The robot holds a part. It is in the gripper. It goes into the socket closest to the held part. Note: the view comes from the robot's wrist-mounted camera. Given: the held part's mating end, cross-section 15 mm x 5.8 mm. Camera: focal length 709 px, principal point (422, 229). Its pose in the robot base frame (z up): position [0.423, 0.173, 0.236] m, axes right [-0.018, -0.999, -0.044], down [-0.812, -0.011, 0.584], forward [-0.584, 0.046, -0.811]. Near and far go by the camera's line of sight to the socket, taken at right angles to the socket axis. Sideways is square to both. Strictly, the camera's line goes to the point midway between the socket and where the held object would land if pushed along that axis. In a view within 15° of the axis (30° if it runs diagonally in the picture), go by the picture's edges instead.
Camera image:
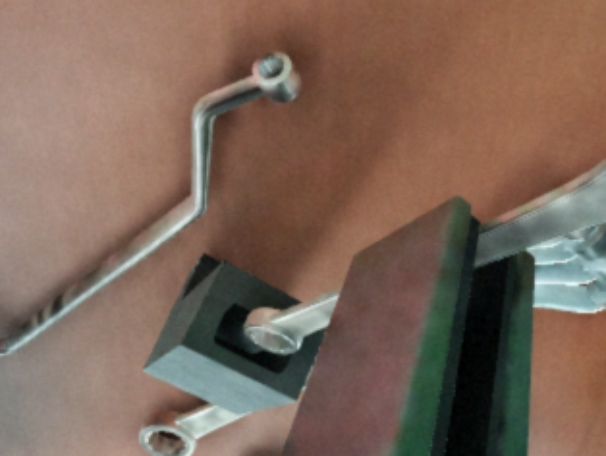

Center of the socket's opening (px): (256, 338)
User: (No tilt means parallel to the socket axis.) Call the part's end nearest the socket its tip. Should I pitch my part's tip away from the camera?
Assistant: Yes.
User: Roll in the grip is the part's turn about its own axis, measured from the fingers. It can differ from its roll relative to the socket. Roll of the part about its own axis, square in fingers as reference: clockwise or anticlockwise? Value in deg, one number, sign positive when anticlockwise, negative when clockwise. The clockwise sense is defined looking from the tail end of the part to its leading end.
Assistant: 1
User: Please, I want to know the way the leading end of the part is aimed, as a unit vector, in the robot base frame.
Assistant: [-0.64, 0.69, -0.34]
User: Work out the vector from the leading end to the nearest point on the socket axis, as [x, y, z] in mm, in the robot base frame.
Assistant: [0.0, 0.2, 0.2]
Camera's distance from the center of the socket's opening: 19.2 cm
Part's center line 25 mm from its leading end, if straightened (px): (291, 321)
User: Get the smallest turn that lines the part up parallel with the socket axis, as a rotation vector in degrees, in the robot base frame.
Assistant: [-9, -4, 8]
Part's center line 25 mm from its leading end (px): (312, 315)
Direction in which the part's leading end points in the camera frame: [-0.66, 0.31, 0.68]
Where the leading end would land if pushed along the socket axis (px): (257, 338)
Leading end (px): (259, 337)
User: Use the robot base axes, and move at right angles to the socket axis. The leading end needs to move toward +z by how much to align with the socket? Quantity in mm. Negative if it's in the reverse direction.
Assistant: 0.2
